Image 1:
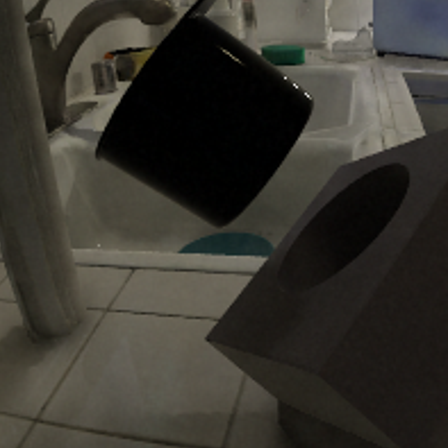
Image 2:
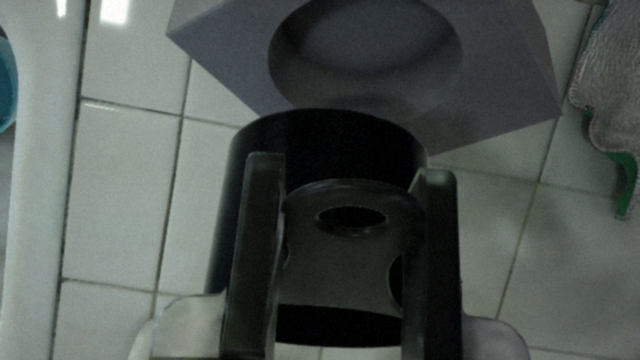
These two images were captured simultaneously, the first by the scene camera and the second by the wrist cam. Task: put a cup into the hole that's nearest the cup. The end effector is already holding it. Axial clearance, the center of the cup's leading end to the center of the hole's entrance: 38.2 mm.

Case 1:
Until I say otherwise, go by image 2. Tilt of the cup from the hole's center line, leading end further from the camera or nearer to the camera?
nearer

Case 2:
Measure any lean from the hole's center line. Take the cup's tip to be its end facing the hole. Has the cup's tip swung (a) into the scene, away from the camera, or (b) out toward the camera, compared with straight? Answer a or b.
b
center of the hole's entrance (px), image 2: (364, 68)
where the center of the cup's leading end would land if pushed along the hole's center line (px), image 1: (328, 224)
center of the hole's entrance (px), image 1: (340, 225)

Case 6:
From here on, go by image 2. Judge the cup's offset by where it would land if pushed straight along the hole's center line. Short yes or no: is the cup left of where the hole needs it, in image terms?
Yes

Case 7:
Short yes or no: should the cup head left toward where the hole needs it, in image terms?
No
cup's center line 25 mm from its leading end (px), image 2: (324, 221)
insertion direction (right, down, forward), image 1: [0.72, 0.64, 0.25]
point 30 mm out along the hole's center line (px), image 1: (291, 175)
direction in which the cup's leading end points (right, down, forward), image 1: [0.82, 0.54, 0.18]

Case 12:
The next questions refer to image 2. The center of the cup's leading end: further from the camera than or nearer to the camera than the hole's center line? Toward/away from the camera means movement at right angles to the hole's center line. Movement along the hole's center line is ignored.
further

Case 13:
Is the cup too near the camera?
No
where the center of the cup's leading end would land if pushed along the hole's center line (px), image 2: (333, 76)
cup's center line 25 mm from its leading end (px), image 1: (218, 130)
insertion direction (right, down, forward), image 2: [0.06, -0.84, 0.54]
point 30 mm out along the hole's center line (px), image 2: (362, 129)
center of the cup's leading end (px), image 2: (328, 155)
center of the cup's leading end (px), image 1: (267, 164)

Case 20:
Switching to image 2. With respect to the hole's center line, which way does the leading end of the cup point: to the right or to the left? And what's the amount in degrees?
0°

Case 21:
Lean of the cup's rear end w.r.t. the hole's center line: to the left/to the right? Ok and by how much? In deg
0°

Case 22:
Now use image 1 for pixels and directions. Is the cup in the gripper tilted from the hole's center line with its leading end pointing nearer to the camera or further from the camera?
nearer

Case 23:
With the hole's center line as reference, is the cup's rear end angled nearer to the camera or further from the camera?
further

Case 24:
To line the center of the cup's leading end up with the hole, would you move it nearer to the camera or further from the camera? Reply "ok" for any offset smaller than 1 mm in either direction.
nearer

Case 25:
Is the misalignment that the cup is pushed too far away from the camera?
Yes
